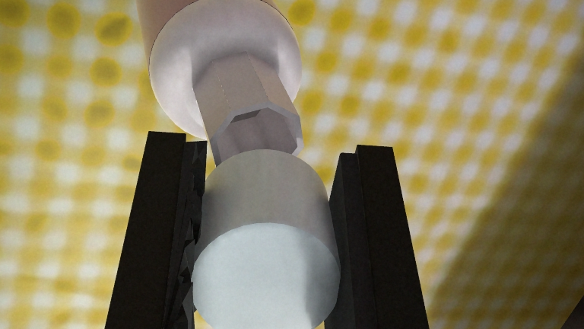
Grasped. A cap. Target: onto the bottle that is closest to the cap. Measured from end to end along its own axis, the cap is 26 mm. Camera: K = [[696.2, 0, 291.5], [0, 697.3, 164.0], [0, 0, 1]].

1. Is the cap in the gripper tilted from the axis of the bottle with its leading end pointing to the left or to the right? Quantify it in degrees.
right, 10°
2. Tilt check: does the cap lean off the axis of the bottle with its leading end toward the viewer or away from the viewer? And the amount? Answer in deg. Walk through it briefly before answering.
Leading end at [263, 206]
20 mm back along its center line: [265, 266]
If it were straight, that would be at [290, 276]
The difference has a component of 16.2 px toward the viewer
At about 3.94 px/mm, that's 16.2 / 3.94 = 4.1 mm
Its back end leans asin(4.1 / 20) = 12° that way, so its leading end points away from the viewer
=> away, 12°
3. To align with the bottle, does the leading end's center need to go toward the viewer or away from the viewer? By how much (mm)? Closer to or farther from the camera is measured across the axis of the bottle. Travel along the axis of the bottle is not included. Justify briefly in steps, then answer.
Leading end at [263, 206], bottle at [257, 144]
Gap along the axis ≈ 12.4 mm
Pushed straight on, it lands at [249, 170]
Its miss has a component of 20.6 px away from the viewer
Scale that way ≈ 3.78 px/mm
Offset = 20.6 / 3.78 = 5.4 mm
=> toward, 5.4 mm
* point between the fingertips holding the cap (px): [265, 194]
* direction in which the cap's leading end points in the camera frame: [-0.05, -0.47, 0.88]
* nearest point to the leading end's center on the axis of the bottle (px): [272, 180]
